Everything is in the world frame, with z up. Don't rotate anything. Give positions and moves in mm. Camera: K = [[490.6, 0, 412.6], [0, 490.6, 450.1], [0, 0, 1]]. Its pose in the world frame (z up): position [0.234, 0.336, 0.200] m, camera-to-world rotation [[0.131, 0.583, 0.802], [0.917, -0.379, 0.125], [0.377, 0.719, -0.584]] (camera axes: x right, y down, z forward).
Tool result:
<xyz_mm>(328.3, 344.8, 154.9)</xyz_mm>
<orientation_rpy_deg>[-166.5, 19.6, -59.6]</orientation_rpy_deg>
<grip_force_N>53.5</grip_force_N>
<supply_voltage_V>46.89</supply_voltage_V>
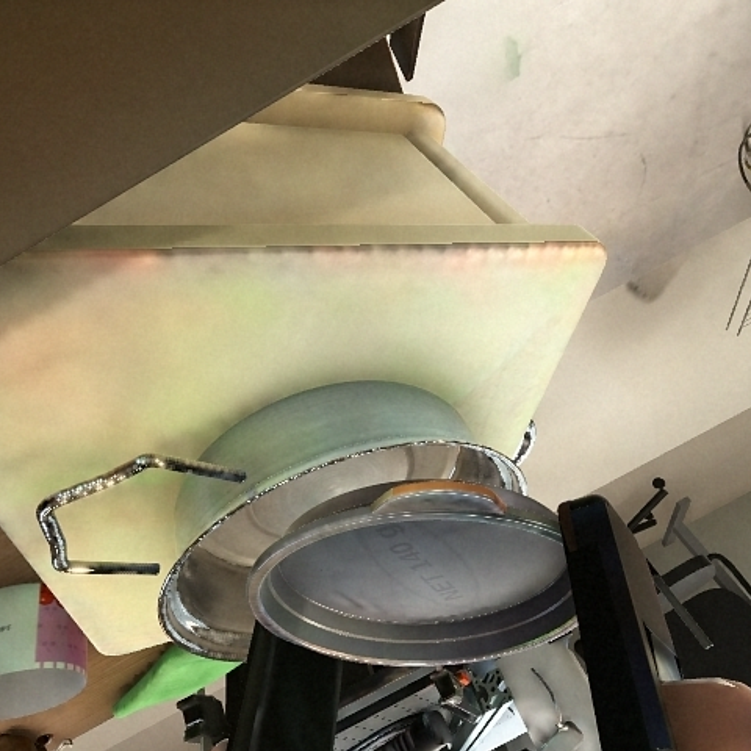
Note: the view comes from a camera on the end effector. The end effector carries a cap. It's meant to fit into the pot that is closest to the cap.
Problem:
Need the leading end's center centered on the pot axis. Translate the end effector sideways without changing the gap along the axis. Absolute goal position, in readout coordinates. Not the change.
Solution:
(358.8, 331.3, 154.9)
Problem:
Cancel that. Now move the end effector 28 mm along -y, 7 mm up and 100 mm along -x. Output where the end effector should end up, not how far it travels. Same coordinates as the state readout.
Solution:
(228.3, 316.8, 161.9)
